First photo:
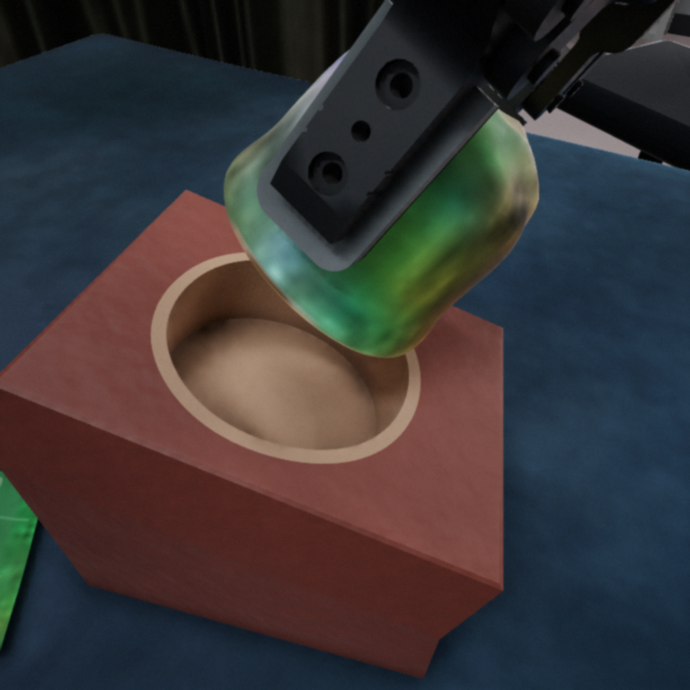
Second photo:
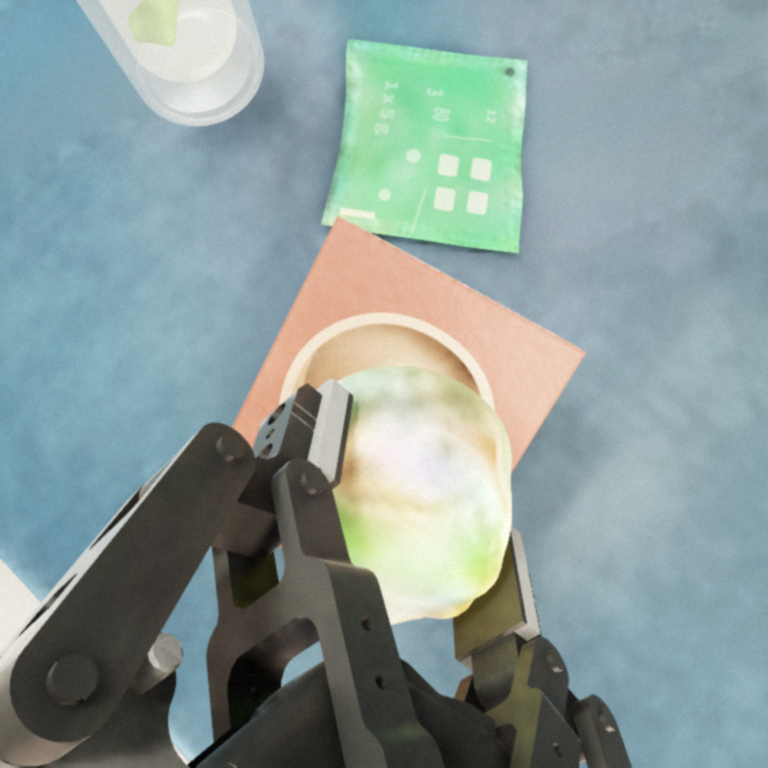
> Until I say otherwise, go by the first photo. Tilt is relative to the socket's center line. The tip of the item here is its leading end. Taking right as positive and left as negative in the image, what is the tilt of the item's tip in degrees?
-21°

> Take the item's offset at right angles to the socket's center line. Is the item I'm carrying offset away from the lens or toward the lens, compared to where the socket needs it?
It's offset away from the lens.

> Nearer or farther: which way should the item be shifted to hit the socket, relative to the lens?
Nearer

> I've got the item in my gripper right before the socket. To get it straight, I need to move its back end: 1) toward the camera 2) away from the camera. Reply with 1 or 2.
1

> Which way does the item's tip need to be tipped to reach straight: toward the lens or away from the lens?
Away from the lens, by 9°.
